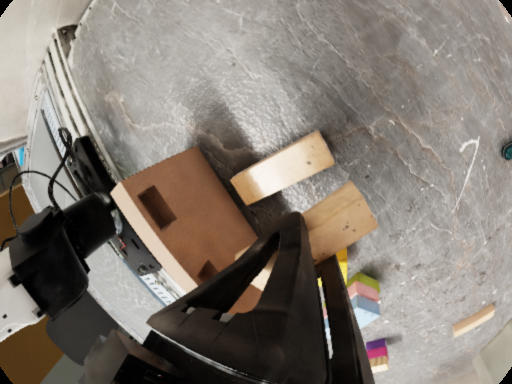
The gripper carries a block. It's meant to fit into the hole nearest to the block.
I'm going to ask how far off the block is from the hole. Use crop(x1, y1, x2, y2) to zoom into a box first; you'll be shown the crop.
crop(110, 104, 390, 384)
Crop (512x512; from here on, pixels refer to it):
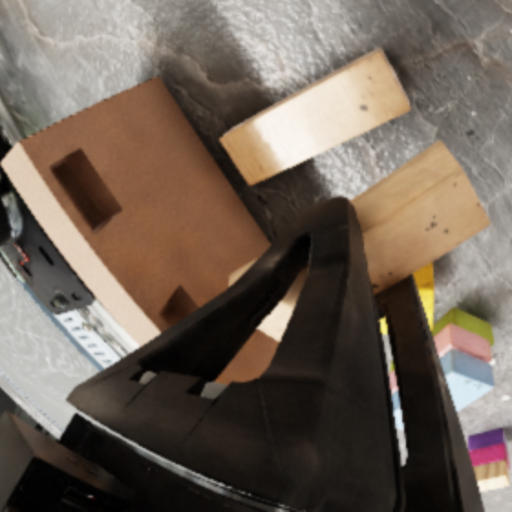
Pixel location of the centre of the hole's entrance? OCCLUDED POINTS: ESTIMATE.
[191, 324]
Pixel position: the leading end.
[254, 309]
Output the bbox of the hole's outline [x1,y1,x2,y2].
[158, 283, 220, 363]
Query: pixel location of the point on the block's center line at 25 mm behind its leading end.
[318, 275]
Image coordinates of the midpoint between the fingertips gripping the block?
[357, 246]
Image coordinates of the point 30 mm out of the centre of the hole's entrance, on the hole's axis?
[257, 308]
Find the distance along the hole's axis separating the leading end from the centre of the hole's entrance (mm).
27.5
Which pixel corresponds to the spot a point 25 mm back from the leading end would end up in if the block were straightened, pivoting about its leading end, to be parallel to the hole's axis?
[322, 290]
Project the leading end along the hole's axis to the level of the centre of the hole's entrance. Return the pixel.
[194, 322]
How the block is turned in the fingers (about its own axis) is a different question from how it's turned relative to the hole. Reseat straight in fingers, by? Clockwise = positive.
+7°
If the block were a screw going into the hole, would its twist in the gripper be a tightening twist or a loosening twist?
It would be a loosening twist of 7 degrees.
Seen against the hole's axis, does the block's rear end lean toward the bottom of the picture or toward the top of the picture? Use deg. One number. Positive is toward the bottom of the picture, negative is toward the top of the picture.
-11
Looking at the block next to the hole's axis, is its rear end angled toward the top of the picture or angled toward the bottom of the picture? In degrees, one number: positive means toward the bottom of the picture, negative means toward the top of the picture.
-11
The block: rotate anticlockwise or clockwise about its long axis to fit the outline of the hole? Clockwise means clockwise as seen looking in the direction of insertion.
clockwise
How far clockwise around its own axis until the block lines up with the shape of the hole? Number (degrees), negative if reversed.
16
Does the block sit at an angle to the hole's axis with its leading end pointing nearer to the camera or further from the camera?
nearer
